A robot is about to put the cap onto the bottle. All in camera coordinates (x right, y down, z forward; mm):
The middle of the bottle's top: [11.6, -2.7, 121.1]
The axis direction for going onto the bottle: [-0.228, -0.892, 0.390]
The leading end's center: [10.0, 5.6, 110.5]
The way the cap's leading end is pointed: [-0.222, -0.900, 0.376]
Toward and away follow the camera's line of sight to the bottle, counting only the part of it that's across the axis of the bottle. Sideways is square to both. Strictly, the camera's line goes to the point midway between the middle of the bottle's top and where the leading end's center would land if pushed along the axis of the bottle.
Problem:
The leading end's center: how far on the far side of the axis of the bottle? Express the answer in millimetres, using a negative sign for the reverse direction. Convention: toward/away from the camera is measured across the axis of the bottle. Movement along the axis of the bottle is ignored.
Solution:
-7
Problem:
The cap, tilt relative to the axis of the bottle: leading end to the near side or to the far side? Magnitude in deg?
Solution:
1 deg to the near side
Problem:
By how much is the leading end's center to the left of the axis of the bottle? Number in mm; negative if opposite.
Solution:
3
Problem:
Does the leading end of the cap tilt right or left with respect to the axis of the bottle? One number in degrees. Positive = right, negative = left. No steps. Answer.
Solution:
1
